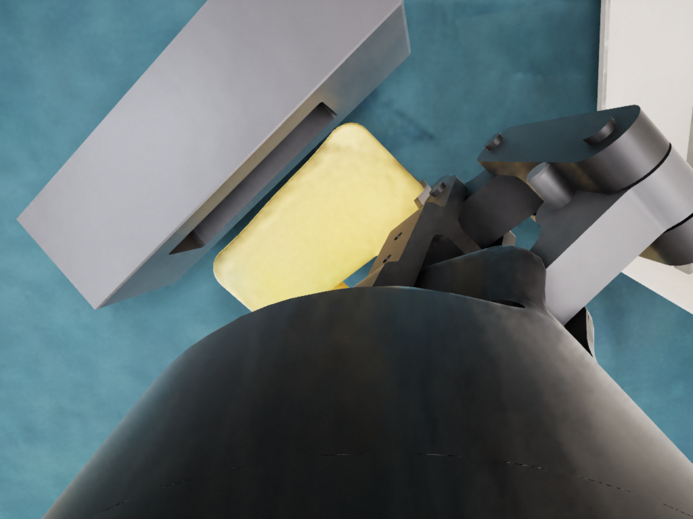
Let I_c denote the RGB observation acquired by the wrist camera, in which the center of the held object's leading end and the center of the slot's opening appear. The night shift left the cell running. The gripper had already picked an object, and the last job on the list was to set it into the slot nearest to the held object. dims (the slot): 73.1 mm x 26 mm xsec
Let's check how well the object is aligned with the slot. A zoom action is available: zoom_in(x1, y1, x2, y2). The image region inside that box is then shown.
zoom_in(40, 40, 420, 420)
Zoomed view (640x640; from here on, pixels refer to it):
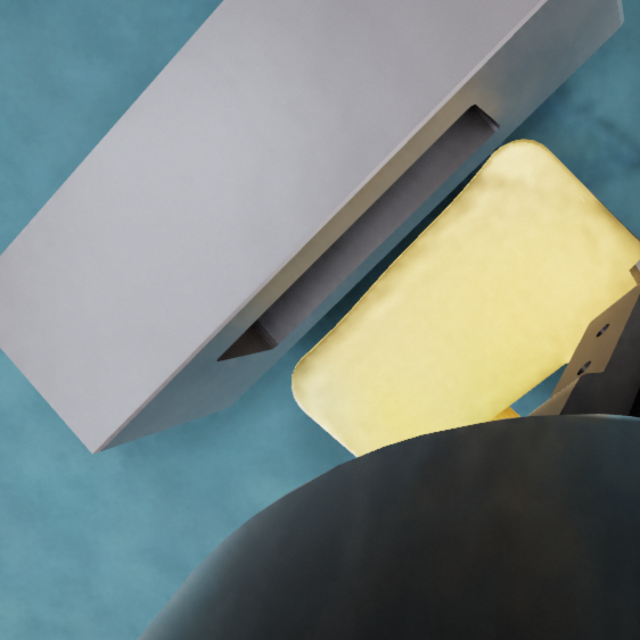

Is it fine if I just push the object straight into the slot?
Not yet. Tilt the object's back end 6.0 degrees left and 10.8 degrees to the near side, pivoting on its leading end. Move the object 4.3 mm left. Then push it straight in.

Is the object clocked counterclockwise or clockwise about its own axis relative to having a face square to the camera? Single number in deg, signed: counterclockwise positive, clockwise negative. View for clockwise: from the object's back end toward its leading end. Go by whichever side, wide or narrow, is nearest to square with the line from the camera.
13.2
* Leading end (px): (400, 253)
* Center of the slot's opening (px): (361, 241)
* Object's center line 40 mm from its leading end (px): (538, 381)
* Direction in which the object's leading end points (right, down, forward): [-0.72, -0.67, -0.17]
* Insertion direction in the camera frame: [-0.66, -0.75, 0.02]
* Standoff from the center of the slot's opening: 7.3 mm
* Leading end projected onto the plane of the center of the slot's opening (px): (377, 227)
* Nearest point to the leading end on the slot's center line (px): (384, 267)
